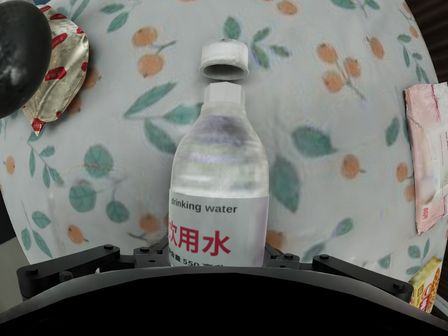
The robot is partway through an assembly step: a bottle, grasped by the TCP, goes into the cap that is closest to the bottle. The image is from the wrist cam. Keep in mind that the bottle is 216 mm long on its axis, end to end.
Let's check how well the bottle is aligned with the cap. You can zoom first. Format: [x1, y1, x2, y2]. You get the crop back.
[150, 30, 320, 200]
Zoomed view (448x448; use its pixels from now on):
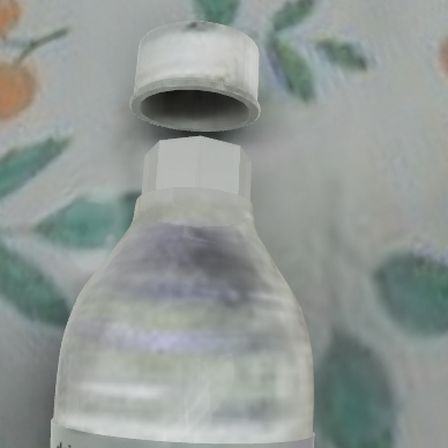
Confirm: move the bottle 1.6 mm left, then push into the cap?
No. Tilt the bottle's back end 6.0 degrees away from the camera, pivoting on its leading end. Then make that move, and slide it straight in.
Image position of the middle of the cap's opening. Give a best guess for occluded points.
[194, 111]
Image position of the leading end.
[198, 157]
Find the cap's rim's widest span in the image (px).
110
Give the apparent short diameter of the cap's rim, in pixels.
38
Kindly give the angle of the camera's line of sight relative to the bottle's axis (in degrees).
67.7
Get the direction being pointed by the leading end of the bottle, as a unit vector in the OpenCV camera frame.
[0.05, -1.00, 0.01]
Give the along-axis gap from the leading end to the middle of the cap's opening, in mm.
11.8
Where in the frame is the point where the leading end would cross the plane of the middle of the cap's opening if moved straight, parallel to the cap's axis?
[201, 112]
